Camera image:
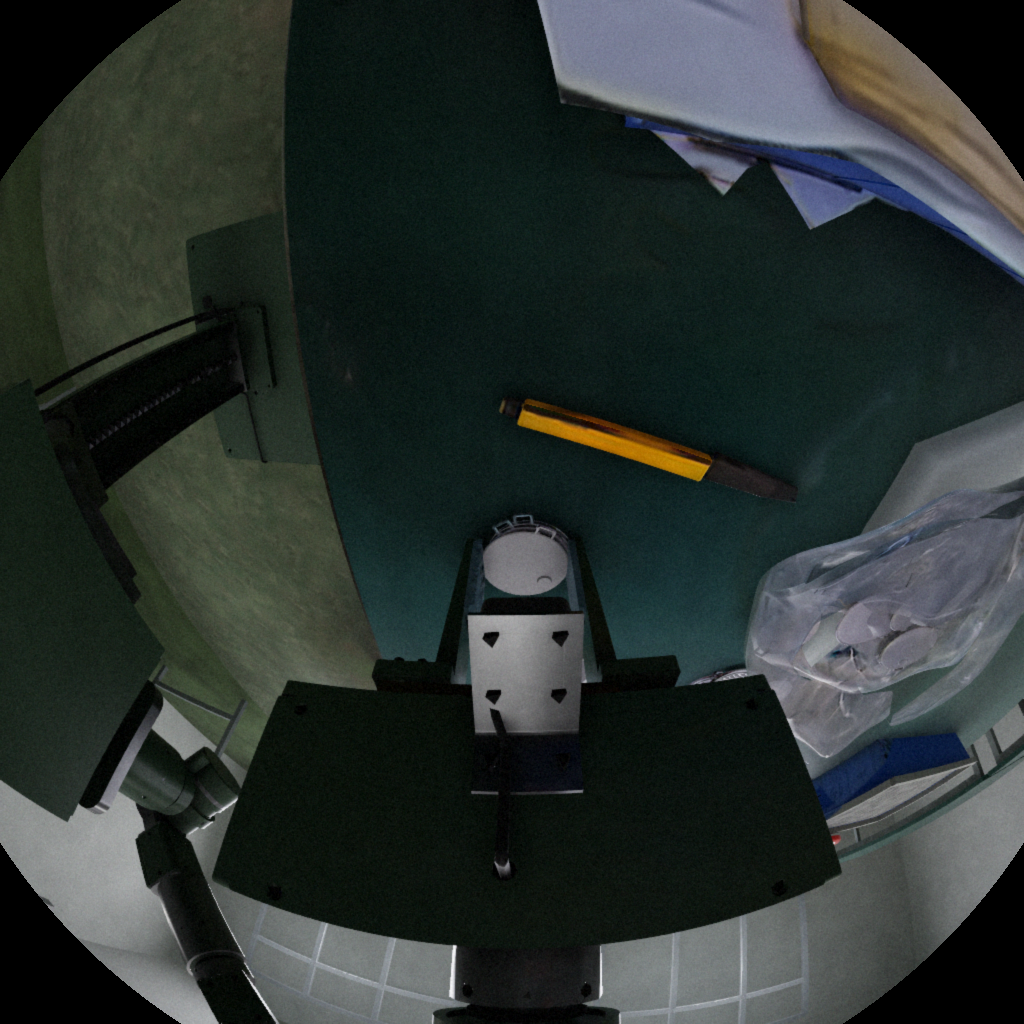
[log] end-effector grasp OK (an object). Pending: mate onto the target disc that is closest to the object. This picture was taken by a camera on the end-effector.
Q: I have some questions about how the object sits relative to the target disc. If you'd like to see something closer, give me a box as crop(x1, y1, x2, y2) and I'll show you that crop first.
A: crop(460, 480, 630, 650)
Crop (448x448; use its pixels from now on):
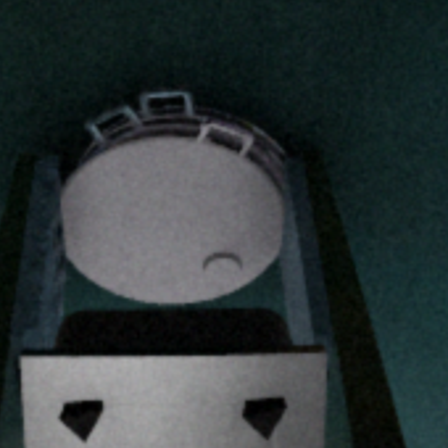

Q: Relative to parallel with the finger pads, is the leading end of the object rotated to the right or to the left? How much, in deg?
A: Unclear from this view: somewhere between 6° left and 34° right. I'd look again from closer, or from another side.

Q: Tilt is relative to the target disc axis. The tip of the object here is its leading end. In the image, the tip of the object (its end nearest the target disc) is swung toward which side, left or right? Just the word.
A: left

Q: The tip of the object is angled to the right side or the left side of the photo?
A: It is angled to the left side.

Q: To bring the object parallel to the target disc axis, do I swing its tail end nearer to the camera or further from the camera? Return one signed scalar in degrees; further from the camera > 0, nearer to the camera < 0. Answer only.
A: -1

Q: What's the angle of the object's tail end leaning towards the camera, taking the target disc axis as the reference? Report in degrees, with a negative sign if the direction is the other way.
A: -1
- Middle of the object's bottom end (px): (175, 212)
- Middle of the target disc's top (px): (176, 202)
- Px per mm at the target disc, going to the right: 5.4
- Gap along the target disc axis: 2.8 mm
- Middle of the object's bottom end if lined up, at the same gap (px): (175, 212)
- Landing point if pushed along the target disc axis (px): (177, 202)
